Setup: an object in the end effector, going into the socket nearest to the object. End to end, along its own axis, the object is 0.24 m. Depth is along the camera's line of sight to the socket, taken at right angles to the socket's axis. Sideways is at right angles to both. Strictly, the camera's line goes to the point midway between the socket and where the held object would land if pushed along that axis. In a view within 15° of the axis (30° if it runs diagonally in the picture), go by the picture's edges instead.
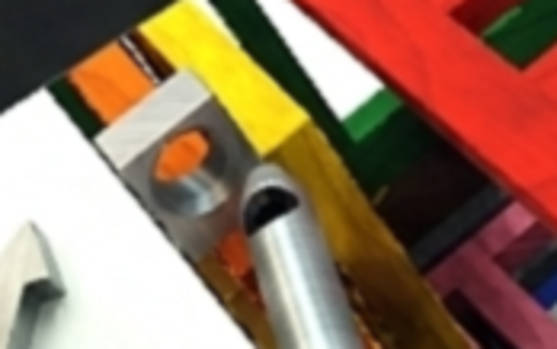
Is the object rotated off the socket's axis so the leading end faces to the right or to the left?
right

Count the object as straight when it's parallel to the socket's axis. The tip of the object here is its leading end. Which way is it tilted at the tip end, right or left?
right
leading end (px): (266, 180)
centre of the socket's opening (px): (195, 171)
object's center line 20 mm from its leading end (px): (300, 286)
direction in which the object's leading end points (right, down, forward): [-0.23, -0.50, 0.83]
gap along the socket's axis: 0.011 m
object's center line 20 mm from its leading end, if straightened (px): (346, 266)
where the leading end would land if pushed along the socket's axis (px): (227, 139)
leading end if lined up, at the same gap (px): (233, 213)
